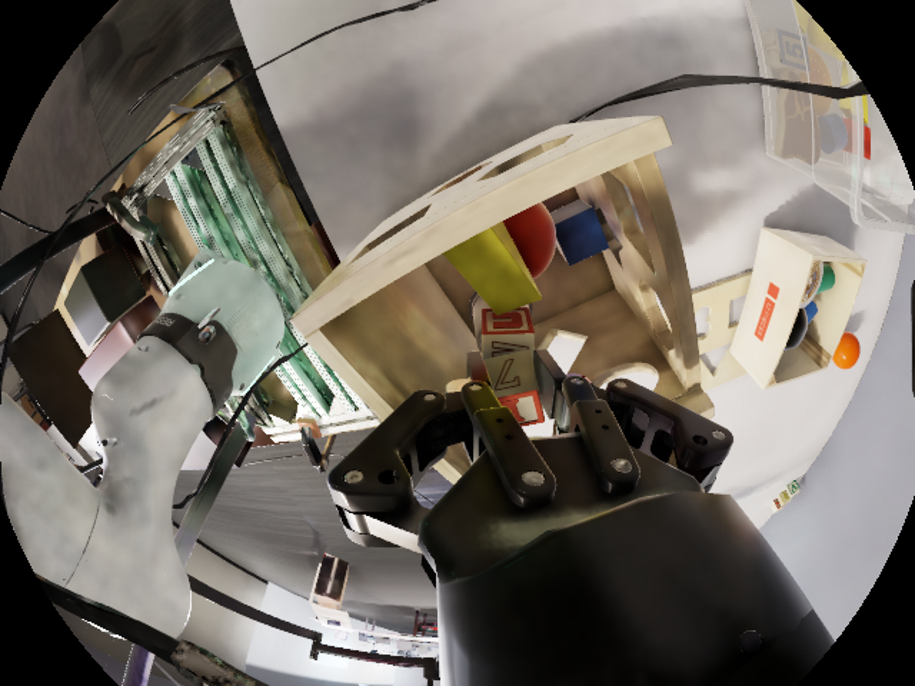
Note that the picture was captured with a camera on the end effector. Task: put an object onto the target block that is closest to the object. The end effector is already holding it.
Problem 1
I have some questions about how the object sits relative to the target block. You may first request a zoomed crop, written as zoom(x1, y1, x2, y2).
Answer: zoom(440, 300, 590, 450)
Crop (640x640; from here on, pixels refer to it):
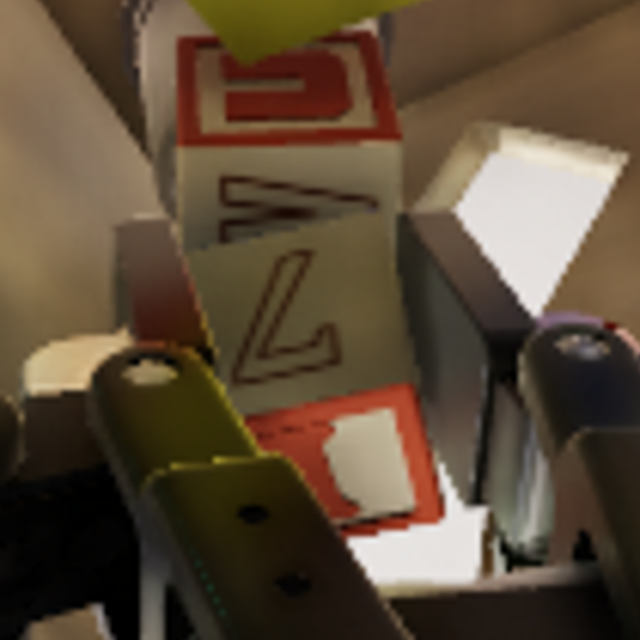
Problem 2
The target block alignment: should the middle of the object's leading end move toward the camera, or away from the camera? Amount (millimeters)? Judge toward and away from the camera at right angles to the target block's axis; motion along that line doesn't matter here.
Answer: toward, 10 mm
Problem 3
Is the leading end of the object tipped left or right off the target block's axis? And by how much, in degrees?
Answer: left, 1°
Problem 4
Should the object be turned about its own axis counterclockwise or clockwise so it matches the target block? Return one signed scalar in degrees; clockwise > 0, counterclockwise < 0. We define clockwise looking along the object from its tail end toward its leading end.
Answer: 14
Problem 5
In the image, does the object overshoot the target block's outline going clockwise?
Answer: No.
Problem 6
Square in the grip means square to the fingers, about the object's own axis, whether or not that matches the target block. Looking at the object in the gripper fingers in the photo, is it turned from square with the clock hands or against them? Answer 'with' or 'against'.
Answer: against
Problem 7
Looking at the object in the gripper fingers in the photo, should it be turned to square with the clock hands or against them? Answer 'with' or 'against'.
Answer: with
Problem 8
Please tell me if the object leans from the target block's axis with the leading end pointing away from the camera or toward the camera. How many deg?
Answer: toward, 7°
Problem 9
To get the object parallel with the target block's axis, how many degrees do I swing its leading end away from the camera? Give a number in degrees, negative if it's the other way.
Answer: 7
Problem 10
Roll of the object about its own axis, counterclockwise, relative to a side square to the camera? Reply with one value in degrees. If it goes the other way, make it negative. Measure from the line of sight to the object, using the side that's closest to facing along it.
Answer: 7
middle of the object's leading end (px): [295, 306]
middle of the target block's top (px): [290, 236]
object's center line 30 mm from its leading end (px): [315, 481]
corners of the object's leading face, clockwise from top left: [159, 255], [382, 204], [417, 352], [216, 395]
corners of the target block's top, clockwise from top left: [174, 145], [406, 138], [393, 318], [182, 325]
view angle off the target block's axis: 37°
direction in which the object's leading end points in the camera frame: [0.02, -0.66, 0.75]
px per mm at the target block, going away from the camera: 5.9
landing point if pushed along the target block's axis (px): [293, 292]
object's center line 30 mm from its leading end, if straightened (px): [310, 463]
